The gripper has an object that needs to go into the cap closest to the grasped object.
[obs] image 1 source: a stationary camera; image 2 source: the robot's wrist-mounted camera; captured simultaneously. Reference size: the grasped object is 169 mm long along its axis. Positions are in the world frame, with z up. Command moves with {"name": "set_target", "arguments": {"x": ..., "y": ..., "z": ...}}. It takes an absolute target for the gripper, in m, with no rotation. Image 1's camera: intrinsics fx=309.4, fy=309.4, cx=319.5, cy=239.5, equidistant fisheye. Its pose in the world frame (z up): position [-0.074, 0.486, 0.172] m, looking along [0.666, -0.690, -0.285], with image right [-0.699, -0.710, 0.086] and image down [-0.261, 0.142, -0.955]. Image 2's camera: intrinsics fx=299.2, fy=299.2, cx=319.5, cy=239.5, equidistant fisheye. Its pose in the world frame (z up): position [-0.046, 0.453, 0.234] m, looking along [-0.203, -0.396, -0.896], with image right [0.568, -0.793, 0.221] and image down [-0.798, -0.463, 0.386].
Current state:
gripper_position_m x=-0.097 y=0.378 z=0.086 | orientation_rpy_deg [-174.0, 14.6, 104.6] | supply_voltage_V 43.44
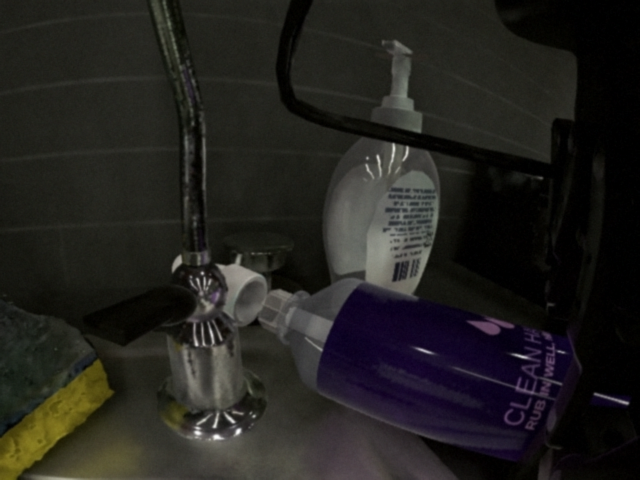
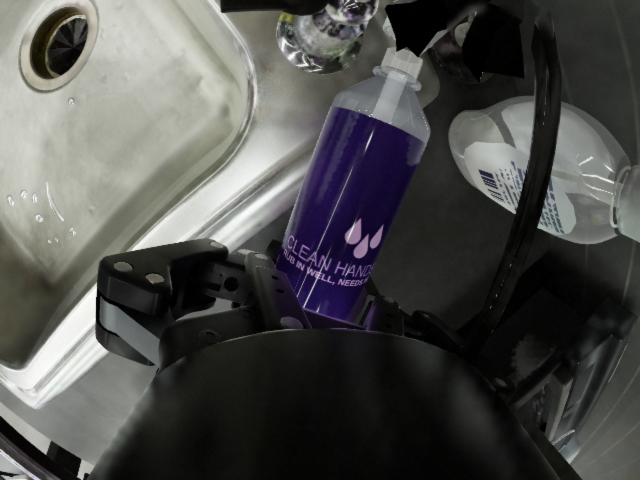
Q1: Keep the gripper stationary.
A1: {"name": "set_target", "arguments": {"x": -0.097, "y": 0.378, "z": 0.086}}
